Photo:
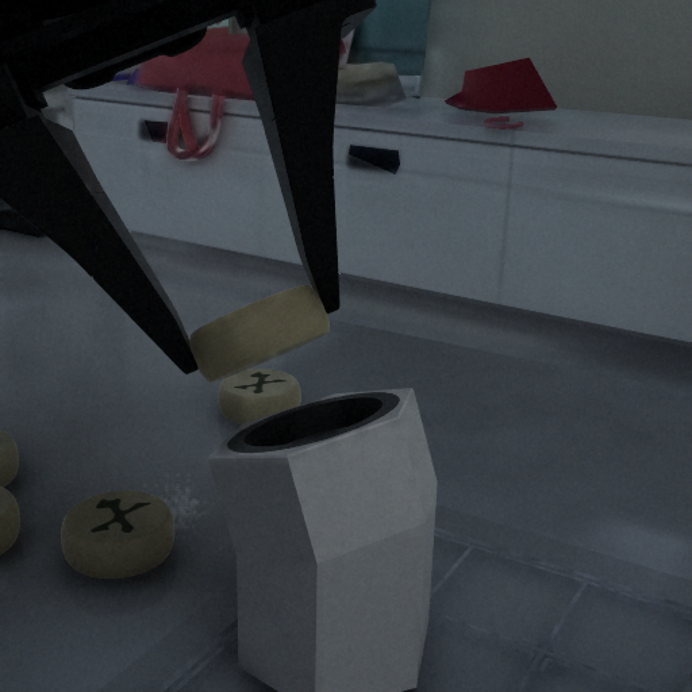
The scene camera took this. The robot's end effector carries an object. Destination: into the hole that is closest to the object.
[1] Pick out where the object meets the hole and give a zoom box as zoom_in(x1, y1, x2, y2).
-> zoom_in(140, 220, 440, 520)
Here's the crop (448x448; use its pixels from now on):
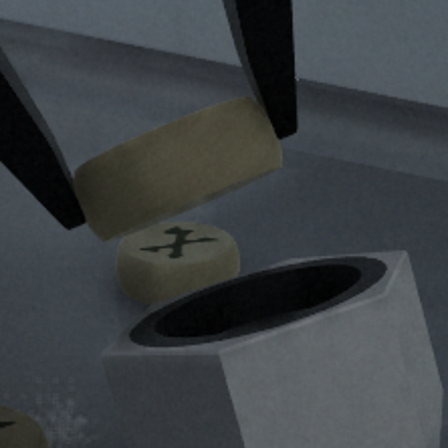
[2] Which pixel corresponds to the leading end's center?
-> [193, 204]
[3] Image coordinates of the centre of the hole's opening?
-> [258, 299]
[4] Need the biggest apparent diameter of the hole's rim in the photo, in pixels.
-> 214
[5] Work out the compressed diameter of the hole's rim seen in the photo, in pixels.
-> 47
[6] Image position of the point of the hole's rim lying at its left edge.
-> [154, 328]
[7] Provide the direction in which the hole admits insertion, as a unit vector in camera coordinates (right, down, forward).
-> [0.25, 0.96, 0.15]
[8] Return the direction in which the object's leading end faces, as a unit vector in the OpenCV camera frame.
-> [0.40, 0.92, -0.02]
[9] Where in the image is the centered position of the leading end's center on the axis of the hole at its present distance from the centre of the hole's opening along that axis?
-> [228, 193]
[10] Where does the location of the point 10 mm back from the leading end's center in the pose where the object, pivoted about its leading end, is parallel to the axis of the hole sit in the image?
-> [178, 149]
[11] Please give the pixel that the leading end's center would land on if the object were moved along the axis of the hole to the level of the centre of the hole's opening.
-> [223, 311]
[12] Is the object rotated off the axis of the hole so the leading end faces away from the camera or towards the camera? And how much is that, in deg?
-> 10° towards
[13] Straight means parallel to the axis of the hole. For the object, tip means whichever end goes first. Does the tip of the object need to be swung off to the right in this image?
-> No.
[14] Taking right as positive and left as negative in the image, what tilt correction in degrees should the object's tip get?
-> -8°
